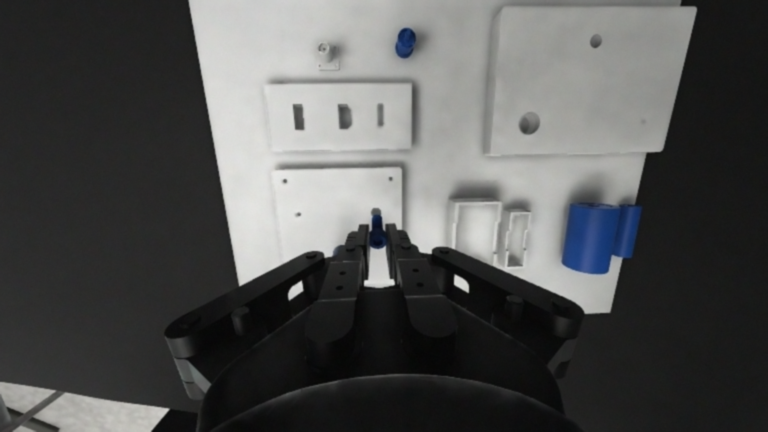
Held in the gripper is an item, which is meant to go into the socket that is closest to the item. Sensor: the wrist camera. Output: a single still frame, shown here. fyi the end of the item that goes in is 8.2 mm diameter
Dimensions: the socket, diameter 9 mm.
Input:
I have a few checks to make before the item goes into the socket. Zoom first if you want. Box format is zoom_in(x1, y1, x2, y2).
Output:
zoom_in(320, 180, 420, 280)
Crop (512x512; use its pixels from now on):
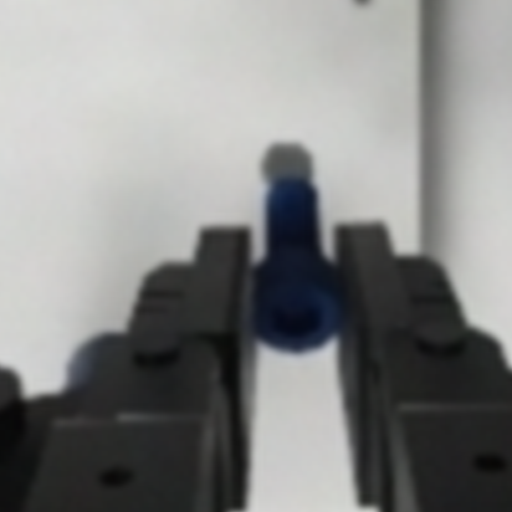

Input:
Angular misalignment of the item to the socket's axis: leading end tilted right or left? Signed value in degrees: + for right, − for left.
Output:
-0.7

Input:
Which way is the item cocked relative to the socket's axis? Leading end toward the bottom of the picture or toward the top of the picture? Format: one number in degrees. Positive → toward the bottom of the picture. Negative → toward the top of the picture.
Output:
-22.9

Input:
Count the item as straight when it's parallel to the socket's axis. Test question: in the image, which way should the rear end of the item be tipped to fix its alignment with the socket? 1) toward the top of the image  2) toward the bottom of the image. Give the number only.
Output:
1
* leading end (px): (291, 196)
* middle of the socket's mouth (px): (287, 167)
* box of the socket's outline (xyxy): [261, 142, 313, 193]
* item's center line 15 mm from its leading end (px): (293, 257)
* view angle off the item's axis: 36.1°
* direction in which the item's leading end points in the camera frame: [-0.05, -0.58, 0.81]
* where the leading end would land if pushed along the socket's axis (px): (290, 167)
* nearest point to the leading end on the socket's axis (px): (288, 197)
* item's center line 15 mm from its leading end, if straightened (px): (292, 220)
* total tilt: 22.9°
